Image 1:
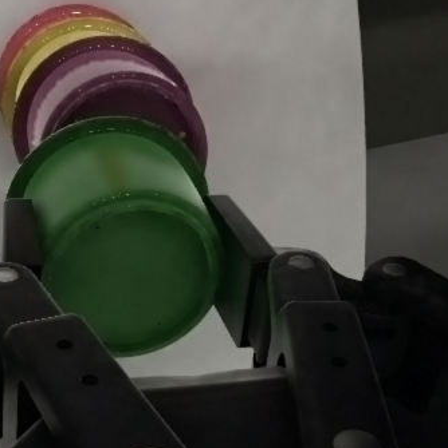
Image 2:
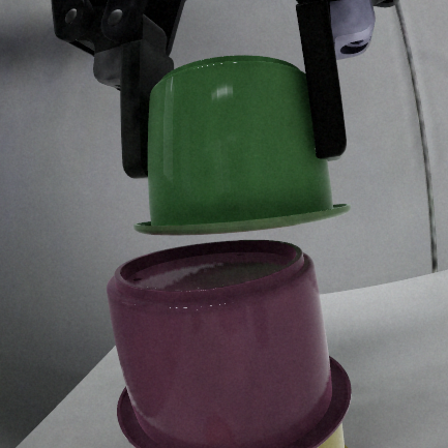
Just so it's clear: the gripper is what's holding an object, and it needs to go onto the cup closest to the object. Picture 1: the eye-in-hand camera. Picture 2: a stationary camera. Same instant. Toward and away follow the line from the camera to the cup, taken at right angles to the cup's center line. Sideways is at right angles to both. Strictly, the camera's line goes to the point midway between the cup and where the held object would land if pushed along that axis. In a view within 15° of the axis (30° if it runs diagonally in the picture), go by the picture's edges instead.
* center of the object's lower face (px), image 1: (107, 213)
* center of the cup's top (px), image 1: (126, 160)
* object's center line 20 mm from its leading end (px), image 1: (119, 249)
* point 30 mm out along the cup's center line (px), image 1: (150, 196)
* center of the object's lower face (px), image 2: (243, 223)
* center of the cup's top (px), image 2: (207, 259)
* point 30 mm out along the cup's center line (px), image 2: (192, 127)
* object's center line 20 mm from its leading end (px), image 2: (235, 146)
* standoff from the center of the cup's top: 0.0057 m
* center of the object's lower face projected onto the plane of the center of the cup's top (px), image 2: (245, 245)
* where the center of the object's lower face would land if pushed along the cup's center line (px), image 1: (104, 206)
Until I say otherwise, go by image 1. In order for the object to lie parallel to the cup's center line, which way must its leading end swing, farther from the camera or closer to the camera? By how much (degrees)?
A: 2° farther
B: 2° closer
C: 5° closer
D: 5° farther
D
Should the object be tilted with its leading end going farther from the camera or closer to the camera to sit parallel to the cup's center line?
farther
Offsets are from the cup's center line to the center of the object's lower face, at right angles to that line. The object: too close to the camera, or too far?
Too far
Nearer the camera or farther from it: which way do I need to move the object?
Nearer the camera.
